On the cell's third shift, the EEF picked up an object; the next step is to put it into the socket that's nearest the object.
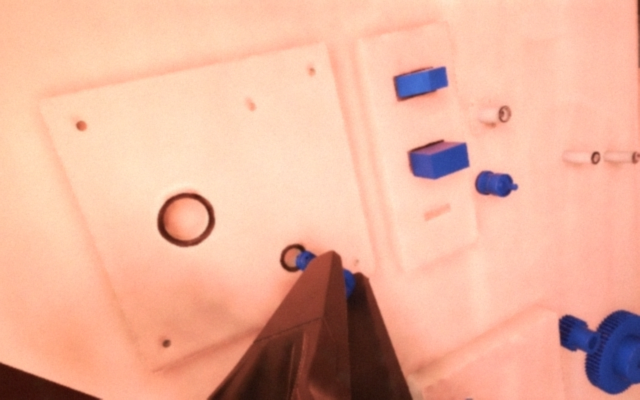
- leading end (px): [304, 259]
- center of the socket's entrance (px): [293, 257]
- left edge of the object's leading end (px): [295, 261]
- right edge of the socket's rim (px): [303, 256]
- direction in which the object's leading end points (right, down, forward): [-0.47, -0.21, 0.86]
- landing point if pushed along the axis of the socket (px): [289, 247]

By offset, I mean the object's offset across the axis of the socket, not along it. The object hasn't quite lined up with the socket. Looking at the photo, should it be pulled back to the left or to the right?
It should be pulled back to the right.

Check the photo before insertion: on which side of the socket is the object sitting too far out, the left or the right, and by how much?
The left, 2.2 mm

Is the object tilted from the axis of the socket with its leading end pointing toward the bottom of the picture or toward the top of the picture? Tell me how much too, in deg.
Can't tell exactly from this view: somewhere between 28 deg up and 2 deg down. I'd look again from closer, or from another side.

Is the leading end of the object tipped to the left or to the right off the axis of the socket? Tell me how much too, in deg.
Hard to tell from this view: somewhere between 16 deg left and 14 deg right. I'd look again from closer, or from another side.

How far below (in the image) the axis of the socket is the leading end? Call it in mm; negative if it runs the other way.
-5.0
